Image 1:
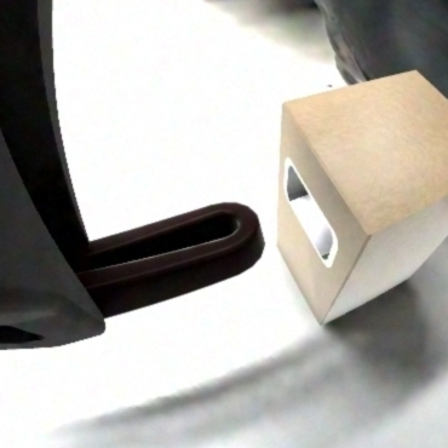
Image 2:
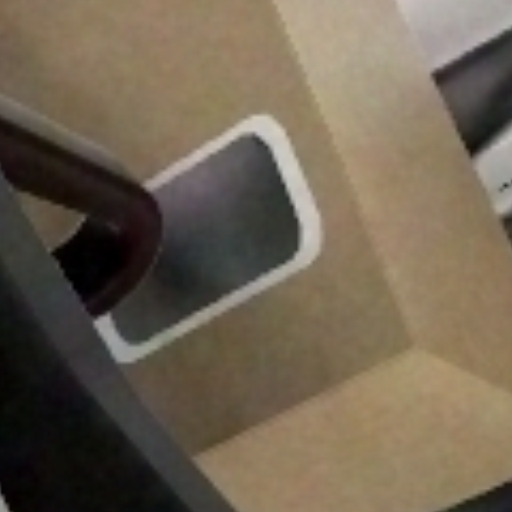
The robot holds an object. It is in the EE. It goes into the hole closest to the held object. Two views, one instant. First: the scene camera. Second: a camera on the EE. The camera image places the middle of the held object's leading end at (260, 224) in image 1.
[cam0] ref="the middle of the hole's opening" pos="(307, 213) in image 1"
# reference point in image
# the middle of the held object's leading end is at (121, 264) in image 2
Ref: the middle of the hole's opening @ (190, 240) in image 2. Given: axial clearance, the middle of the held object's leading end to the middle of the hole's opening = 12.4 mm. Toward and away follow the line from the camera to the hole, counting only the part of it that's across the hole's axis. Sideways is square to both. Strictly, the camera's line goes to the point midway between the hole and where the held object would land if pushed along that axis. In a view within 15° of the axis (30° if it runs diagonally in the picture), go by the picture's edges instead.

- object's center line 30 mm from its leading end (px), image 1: (126, 270)
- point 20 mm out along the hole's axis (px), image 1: (226, 242)
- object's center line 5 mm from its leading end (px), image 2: (88, 248)
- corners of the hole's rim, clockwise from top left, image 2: (84, 232), (260, 123), (311, 249), (122, 354)
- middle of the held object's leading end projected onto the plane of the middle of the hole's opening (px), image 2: (195, 297)
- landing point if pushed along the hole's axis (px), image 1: (312, 205)
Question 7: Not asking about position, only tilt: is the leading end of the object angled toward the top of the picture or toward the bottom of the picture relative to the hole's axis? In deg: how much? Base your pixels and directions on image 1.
up, 1 degree
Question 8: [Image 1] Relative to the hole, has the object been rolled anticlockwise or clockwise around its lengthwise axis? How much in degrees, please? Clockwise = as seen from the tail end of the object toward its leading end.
anticlockwise, 23 degrees
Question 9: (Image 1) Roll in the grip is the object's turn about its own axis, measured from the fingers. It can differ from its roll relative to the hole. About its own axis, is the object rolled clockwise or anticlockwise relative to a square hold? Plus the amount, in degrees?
anticlockwise, 24 degrees
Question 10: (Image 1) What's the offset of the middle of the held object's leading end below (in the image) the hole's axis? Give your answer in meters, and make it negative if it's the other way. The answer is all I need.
-0.0013
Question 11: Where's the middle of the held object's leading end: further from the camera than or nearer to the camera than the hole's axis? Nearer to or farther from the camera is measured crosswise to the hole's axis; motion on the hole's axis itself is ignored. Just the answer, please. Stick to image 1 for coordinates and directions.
nearer
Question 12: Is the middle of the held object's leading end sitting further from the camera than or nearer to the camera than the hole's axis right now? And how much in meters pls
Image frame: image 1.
nearer, 0.0059 m
